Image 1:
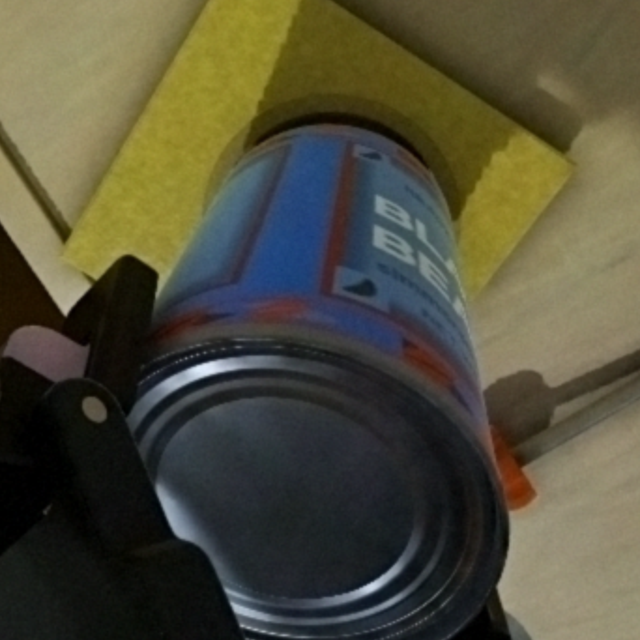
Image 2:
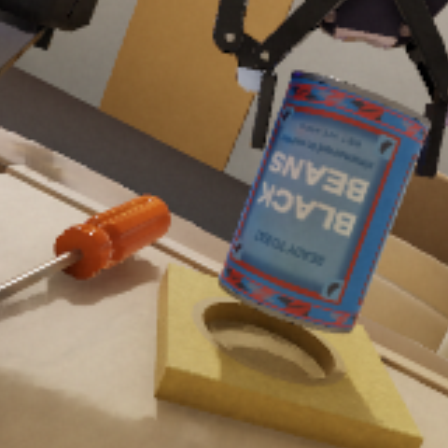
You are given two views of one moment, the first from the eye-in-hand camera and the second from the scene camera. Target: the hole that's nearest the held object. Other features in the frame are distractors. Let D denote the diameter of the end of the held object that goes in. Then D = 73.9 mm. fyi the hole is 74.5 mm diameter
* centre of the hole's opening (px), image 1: [329, 223]
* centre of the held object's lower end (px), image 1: [329, 238]
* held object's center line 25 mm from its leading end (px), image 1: [322, 277]
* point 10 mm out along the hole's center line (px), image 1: [330, 231]
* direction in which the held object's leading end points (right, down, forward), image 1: [0.16, -0.38, 0.91]
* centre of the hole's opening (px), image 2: [270, 338]
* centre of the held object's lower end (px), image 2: [285, 306]
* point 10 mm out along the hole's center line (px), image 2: [277, 321]
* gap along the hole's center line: 19.4 mm
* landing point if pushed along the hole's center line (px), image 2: [270, 338]
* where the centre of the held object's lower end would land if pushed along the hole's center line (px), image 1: [329, 222]
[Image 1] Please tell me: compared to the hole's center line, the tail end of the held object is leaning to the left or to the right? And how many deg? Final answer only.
5.0 degrees left
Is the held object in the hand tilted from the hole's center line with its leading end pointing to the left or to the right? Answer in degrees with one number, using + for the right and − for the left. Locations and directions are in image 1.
+5.0
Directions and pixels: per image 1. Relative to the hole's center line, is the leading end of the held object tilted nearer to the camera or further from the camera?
nearer
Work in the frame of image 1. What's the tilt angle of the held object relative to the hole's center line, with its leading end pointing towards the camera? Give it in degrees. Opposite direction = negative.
+8.7
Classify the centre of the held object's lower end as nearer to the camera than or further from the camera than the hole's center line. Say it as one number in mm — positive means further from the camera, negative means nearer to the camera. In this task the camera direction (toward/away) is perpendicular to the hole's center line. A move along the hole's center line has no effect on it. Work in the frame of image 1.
-0.4
